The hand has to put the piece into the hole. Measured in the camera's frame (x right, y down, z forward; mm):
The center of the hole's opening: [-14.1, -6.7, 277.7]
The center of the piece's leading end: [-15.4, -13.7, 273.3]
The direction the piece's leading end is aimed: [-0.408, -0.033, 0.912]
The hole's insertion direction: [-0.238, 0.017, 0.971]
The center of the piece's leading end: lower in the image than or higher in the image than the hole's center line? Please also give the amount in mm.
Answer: 7.0 mm higher

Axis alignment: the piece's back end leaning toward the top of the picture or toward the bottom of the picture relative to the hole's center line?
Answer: Down

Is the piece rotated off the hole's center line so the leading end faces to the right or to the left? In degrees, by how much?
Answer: 10 deg left

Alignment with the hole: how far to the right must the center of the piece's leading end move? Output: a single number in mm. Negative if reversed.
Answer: 2.3
